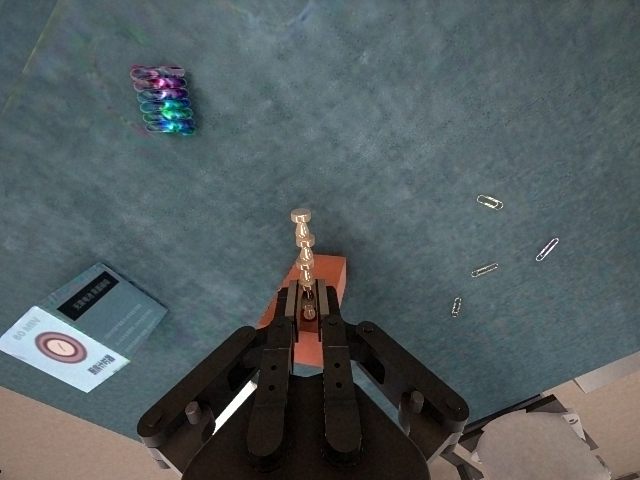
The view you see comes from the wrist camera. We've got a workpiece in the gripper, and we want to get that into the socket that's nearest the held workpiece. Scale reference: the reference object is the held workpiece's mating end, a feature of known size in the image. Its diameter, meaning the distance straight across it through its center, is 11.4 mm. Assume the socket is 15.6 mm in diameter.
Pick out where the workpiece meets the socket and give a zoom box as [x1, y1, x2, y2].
[260, 240, 360, 340]
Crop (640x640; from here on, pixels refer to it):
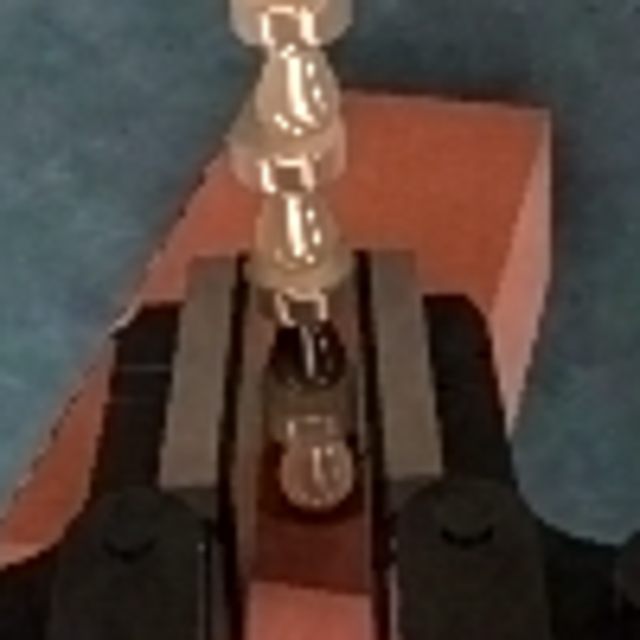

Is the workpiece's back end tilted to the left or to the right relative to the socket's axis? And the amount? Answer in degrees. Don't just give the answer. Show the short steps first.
Leading end at (318, 490)
50 mm back along its center line: (288, 120)
If it were straight, that would be at (292, 113)
The difference has a component of 4.0 px to the left
At about 10.02 px/mm, that's 4.0 / 10.02 = 0.4 mm
Its back end leans asin(0.4 / 50) = 0° that way
Answer: 0°

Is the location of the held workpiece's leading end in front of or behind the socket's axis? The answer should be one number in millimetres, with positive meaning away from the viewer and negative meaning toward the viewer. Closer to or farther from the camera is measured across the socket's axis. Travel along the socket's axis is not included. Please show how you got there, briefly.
Leading end at (318, 490), socket at (319, 474)
Gap along the axis ≈ 0.2 mm
Pushed straight in, it lands at (318, 492)
Its miss has a component of 17.5 px toward the viewer
Scale that way ≈ 6.18 px/mm
Offset = 17.5 / 6.18 = 2.8 mm
Answer: -2.8

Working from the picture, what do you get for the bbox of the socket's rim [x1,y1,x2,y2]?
[252, 428, 387, 523]

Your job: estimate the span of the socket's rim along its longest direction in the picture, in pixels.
135 px

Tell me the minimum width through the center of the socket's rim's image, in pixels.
95 px

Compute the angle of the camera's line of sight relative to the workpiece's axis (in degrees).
45°

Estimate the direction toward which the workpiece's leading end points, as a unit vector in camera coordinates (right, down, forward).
[0.04, 0.88, 0.48]

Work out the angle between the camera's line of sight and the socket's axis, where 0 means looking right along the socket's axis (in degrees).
47°

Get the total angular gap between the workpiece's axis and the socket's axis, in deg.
2°
